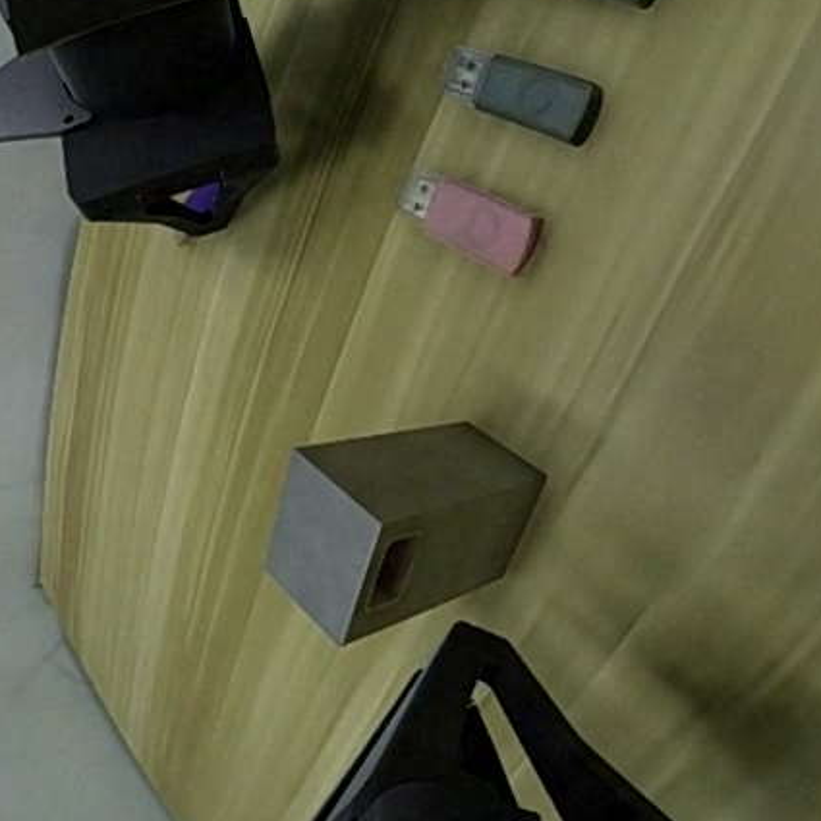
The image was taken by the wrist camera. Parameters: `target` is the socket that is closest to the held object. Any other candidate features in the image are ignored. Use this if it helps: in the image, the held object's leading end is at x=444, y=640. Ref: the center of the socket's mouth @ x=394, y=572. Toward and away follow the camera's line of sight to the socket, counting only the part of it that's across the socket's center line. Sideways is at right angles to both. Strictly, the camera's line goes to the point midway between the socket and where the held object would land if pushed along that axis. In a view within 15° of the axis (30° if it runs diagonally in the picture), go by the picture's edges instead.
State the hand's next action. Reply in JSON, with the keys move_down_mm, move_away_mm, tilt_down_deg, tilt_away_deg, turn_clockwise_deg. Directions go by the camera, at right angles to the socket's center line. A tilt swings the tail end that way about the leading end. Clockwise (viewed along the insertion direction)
{"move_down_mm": -4.4, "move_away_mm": -12.6, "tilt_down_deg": -5, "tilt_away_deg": -8, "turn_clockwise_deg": -7}
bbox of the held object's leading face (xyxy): [418, 613, 470, 667]
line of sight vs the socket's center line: 61.9 degrees
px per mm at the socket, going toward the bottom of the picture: 4.2
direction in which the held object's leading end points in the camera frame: [-0.67, -0.62, 0.41]

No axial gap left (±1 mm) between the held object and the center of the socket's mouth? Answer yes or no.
no
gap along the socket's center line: 16 mm
